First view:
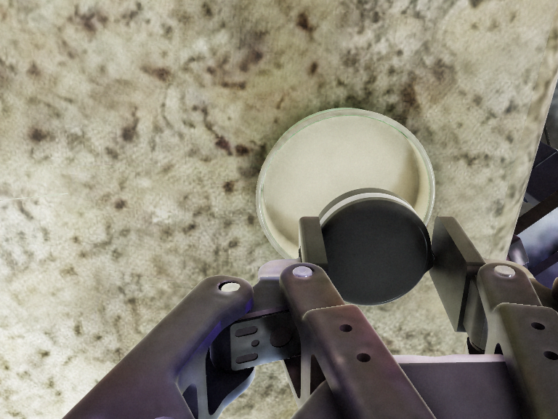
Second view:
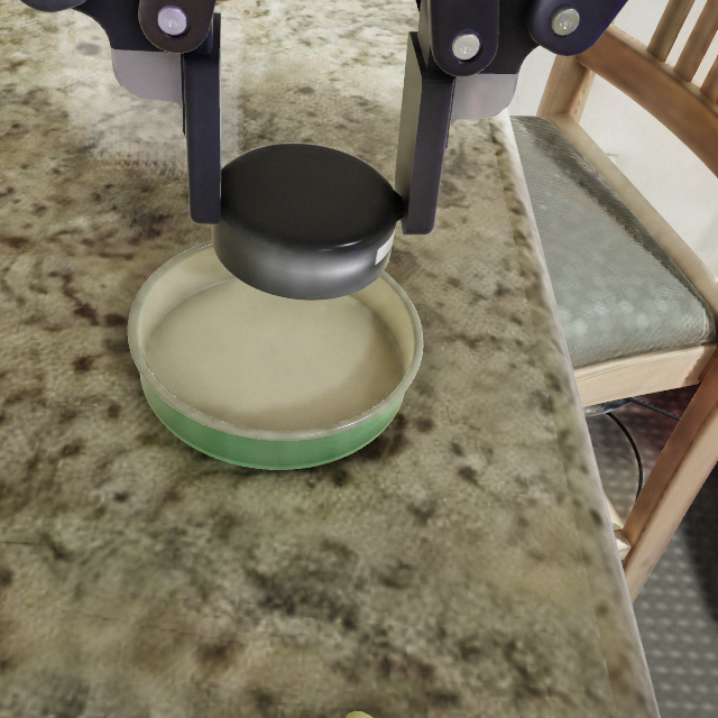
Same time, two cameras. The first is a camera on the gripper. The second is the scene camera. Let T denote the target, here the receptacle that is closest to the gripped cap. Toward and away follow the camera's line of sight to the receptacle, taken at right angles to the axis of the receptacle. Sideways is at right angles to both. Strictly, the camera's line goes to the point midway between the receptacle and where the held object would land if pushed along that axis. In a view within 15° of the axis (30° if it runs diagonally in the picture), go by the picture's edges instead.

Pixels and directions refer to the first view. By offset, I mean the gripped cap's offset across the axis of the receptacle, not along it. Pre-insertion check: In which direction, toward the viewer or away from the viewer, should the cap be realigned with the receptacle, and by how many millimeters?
Toward the viewer, 5 mm
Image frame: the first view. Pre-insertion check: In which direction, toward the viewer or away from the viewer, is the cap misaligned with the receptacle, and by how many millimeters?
Away from the viewer, 5 mm
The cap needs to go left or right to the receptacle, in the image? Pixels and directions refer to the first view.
Left
